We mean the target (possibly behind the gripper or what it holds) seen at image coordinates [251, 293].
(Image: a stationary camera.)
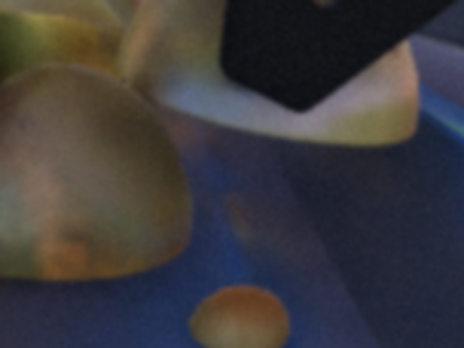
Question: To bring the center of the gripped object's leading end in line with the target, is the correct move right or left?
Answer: right
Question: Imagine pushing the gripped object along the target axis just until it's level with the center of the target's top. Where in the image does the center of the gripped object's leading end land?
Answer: (211, 276)
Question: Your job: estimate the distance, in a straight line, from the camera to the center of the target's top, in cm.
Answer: 13.6 cm
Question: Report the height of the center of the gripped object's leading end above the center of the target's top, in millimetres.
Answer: 40.0 mm
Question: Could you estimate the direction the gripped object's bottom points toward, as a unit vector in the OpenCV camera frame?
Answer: [-0.19, 0.91, 0.36]
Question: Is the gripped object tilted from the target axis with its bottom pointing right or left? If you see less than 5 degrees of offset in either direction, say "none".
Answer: none
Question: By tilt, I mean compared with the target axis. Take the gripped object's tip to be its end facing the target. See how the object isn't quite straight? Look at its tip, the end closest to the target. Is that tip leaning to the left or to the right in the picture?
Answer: Right
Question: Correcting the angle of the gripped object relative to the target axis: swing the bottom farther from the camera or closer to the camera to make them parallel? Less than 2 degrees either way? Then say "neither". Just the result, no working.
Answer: neither
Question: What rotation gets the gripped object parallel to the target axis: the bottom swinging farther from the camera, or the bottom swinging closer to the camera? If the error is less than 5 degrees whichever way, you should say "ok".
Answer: ok
